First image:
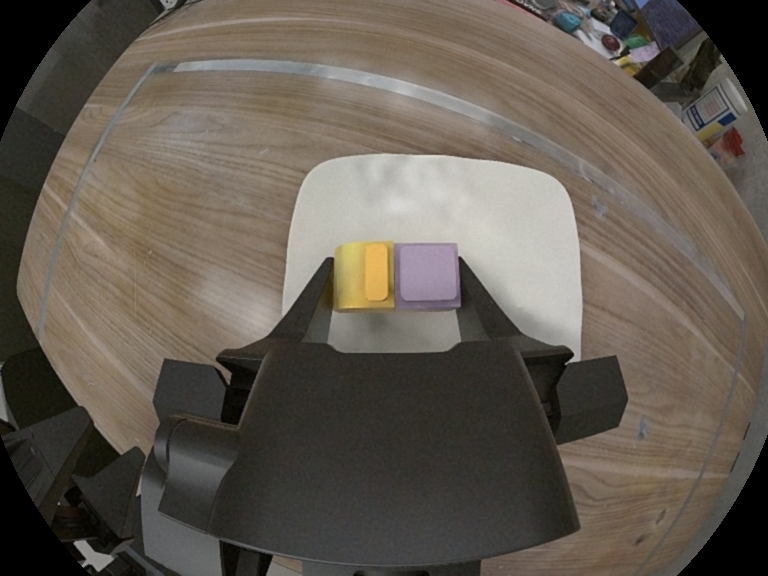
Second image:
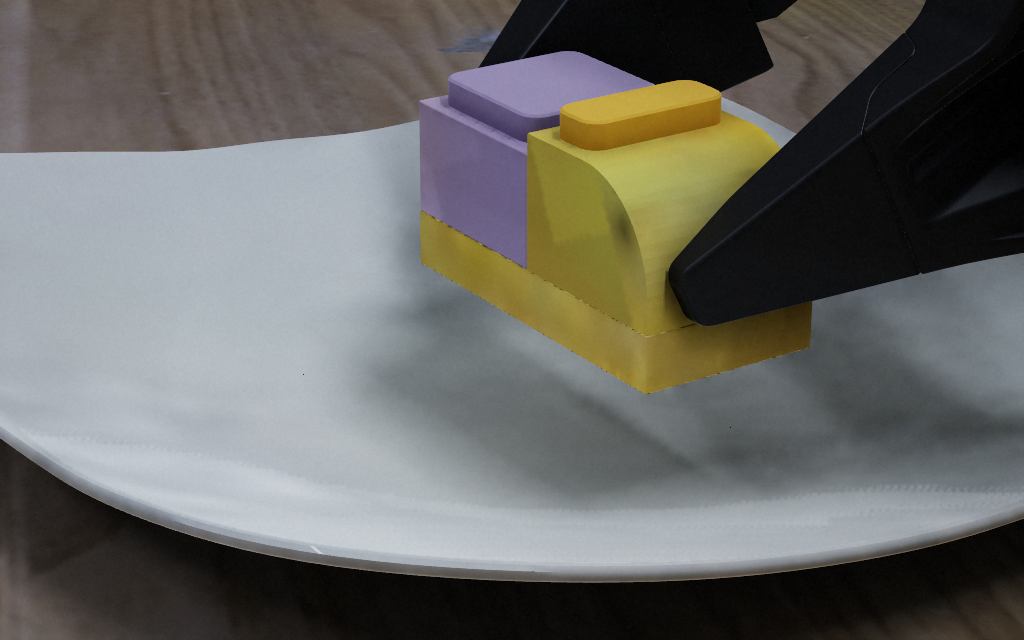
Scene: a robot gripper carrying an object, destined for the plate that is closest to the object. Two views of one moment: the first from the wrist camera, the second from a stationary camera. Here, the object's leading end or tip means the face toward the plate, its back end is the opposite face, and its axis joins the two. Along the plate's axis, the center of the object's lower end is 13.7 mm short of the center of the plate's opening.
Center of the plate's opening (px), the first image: (447, 305)
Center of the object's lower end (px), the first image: (393, 285)
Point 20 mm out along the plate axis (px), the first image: (454, 304)
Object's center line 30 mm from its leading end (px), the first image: (394, 274)
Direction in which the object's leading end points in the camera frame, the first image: [0.03, 0.16, 0.99]
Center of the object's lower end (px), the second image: (607, 304)
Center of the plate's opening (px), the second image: (547, 307)
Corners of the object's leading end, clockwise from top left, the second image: (420, 263), (575, 225), (810, 348), (645, 395)
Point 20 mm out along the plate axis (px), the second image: (554, 199)
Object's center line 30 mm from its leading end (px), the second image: (610, 128)
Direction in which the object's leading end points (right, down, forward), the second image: [0.00, 0.92, 0.39]
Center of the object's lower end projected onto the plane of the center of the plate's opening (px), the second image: (602, 382)
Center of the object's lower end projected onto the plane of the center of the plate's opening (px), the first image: (393, 287)

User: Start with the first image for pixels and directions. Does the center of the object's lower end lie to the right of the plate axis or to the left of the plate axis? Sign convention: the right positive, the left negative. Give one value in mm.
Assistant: -33.9

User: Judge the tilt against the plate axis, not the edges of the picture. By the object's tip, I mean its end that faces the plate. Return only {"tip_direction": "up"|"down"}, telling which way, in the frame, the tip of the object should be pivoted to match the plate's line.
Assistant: {"tip_direction": "up"}

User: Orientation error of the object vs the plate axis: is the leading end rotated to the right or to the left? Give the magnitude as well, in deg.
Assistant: Right, 0.9°

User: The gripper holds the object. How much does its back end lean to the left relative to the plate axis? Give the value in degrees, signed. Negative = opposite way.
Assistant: 0.9

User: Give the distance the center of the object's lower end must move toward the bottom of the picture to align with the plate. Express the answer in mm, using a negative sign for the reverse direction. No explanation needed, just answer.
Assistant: 11.9

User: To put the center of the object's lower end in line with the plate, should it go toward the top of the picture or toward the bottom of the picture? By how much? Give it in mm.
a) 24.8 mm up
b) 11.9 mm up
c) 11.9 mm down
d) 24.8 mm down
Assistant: c
